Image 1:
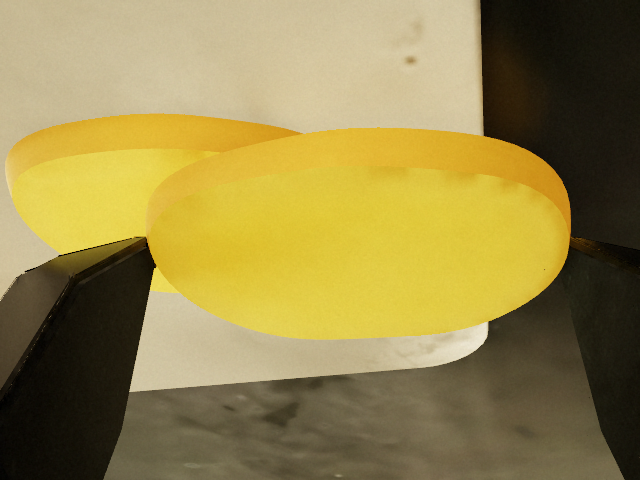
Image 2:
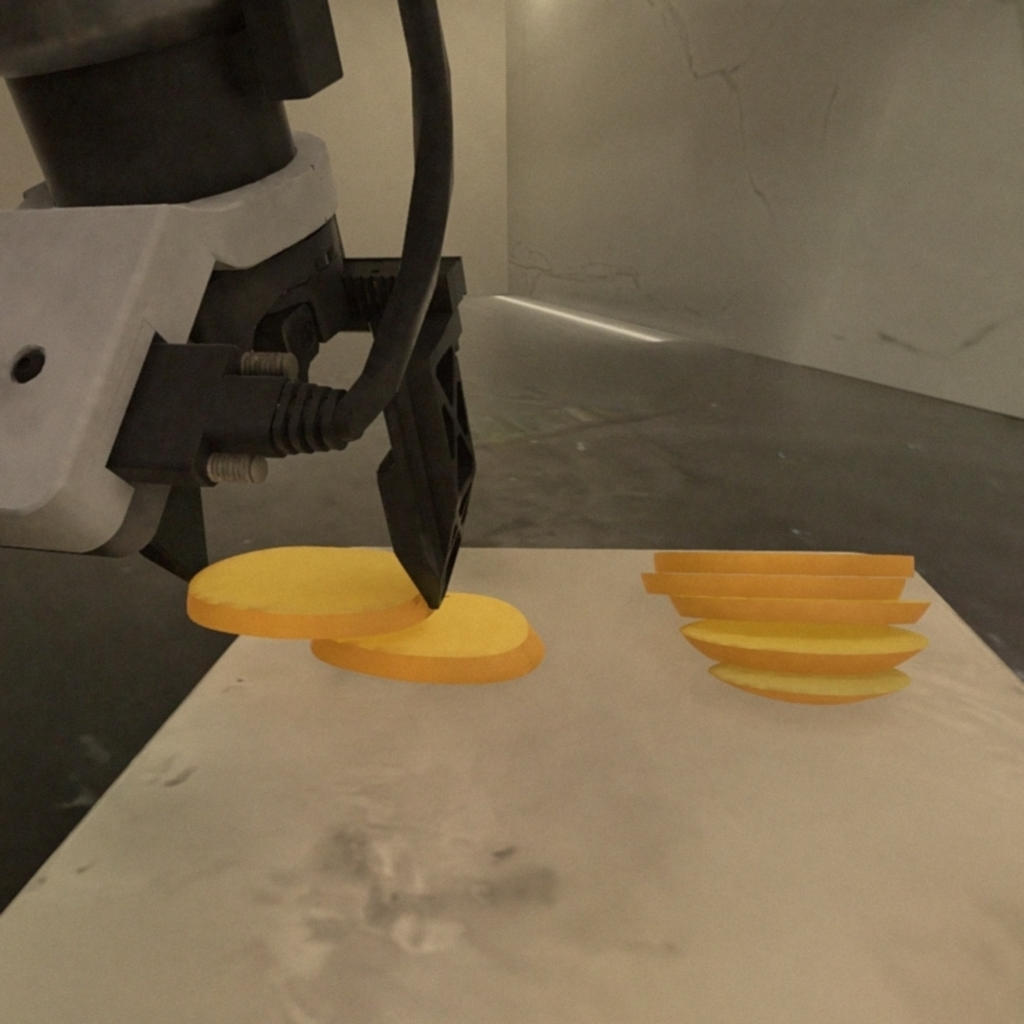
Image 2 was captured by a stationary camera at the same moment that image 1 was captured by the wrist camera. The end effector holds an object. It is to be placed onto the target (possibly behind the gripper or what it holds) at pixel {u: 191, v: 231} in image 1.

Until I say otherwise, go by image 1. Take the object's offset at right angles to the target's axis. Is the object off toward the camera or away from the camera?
toward the camera
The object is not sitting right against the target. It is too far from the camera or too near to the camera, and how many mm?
Too near to the camera, by 8 mm.
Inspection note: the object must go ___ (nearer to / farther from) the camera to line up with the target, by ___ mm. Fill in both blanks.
Farther from, 8 mm
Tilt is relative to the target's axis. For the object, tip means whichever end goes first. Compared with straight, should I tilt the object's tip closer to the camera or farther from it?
Closer to the camera.
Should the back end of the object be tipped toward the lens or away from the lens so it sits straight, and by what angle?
Away from the lens, 2°
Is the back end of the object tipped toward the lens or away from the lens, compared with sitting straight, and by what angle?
Toward the lens, 2°
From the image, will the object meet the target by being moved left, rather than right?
Yes
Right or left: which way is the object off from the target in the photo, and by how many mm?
Right, 30 mm
